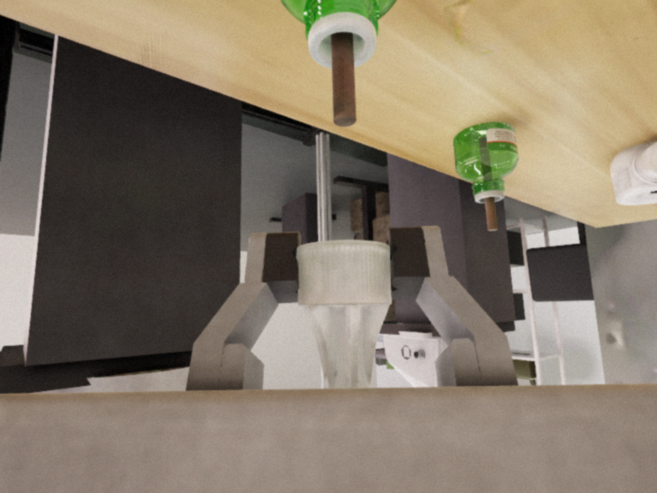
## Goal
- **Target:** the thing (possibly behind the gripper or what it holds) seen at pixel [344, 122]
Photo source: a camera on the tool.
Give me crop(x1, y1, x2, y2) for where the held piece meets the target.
crop(210, 50, 500, 340)
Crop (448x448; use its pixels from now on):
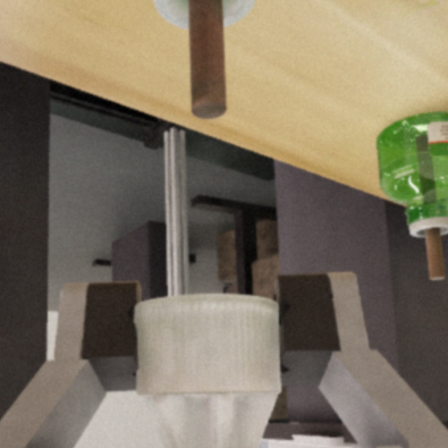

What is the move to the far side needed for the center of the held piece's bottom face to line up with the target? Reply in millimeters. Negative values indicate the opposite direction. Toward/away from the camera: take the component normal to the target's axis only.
-8.1

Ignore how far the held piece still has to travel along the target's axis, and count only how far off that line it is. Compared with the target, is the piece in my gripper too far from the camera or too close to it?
It's too far from the camera.
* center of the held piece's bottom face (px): x=205, y=306
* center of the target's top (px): x=208, y=111
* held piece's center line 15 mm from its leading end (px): x=208, y=383
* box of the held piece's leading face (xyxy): [132, 292, 278, 317]
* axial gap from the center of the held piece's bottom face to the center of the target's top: 36.7 mm
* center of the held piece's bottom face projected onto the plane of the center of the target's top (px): x=199, y=131
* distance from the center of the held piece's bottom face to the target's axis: 8.3 mm
